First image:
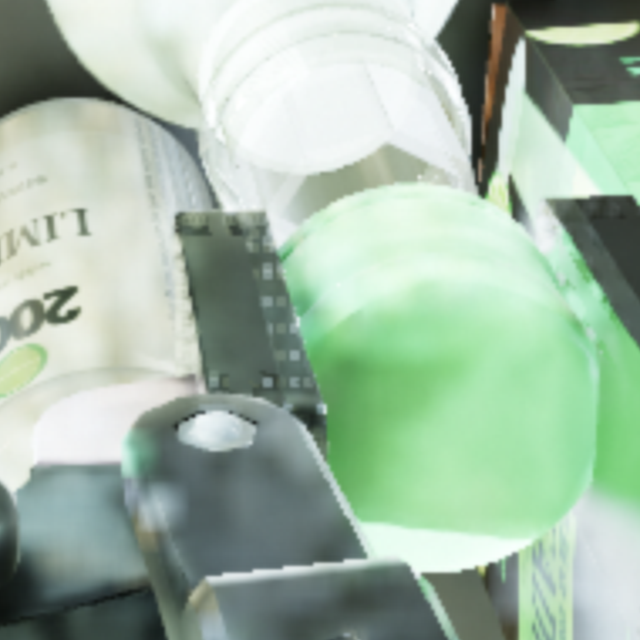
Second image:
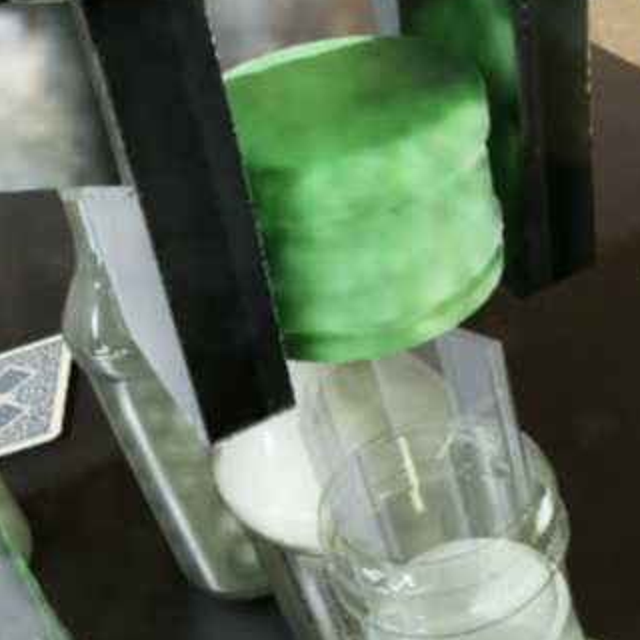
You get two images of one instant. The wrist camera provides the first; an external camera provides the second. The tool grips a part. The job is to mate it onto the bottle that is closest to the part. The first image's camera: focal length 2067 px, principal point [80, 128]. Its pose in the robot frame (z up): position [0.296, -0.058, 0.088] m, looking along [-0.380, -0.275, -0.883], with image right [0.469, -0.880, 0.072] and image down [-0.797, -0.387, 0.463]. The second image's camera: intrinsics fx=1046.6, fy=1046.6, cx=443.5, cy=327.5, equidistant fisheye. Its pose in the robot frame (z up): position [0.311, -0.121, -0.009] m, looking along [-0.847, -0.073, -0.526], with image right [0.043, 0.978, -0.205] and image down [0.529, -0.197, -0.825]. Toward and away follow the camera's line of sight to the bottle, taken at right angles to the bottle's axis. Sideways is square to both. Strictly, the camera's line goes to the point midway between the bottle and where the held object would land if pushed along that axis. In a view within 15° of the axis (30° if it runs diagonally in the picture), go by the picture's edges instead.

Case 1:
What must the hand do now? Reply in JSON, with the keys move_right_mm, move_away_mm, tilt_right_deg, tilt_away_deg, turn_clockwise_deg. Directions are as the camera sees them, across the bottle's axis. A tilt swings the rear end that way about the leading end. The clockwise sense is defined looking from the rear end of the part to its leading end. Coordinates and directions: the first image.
{"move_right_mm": 0.4, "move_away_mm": -1.8, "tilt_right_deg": 0, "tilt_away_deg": 6, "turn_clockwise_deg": 0}
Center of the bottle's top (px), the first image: [372, 233]
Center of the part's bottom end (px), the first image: [401, 322]
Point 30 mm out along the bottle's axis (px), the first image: [453, 443]
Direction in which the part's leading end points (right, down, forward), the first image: [-0.04, -0.38, 0.92]
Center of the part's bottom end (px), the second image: [359, 274]
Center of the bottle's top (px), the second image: [401, 384]
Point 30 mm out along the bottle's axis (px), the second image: [314, 73]
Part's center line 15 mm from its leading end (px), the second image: [327, 117]
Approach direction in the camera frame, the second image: [0.21, 0.83, 0.53]
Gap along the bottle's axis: 0.0111 m
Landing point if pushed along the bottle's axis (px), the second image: [389, 378]
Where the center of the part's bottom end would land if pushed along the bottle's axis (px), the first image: [374, 252]
